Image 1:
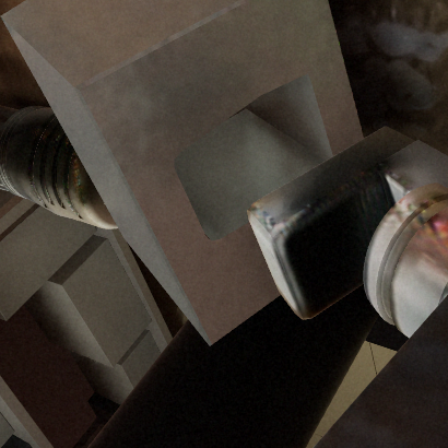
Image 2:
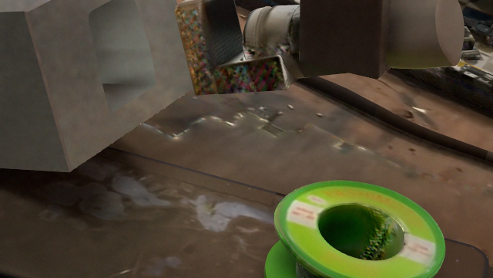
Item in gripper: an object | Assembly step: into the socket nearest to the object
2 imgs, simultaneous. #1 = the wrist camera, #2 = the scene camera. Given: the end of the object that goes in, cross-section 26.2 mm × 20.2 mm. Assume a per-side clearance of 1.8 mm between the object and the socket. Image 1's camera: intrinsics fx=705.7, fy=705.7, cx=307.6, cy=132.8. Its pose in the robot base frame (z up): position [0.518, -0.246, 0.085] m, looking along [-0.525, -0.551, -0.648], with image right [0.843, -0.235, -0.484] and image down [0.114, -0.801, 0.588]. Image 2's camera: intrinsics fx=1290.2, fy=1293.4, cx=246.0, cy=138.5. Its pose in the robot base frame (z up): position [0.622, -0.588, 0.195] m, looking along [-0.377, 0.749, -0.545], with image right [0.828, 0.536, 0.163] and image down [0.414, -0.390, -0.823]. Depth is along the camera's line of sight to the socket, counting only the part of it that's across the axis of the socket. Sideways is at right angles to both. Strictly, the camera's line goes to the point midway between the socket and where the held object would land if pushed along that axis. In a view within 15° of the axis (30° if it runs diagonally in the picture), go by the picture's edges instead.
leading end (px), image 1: (328, 208)
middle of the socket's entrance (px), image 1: (259, 160)
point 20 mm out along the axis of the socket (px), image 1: (321, 206)
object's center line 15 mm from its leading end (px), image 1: (384, 251)
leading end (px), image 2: (196, 41)
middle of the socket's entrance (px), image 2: (122, 50)
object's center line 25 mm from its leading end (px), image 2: (274, 33)
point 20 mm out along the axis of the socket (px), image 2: (177, 49)
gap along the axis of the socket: 24.6 mm
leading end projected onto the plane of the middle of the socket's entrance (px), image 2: (128, 42)
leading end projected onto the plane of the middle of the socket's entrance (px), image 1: (249, 150)

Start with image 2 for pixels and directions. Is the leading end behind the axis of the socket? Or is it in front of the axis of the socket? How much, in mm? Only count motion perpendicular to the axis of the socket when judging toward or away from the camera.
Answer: 2.5 mm behind

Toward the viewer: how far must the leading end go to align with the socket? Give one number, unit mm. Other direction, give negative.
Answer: 2.5

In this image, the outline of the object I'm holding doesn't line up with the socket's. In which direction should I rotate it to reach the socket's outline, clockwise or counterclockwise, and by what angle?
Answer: Counterclockwise, 2°.

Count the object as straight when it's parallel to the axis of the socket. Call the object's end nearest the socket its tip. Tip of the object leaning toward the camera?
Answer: Yes

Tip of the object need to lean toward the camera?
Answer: No

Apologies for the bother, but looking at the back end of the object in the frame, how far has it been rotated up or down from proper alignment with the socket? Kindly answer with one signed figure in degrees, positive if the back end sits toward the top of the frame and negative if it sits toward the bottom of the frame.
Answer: +4°

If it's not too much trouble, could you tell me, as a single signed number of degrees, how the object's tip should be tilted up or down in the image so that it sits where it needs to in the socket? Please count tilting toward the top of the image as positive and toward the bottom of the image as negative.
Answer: +4°
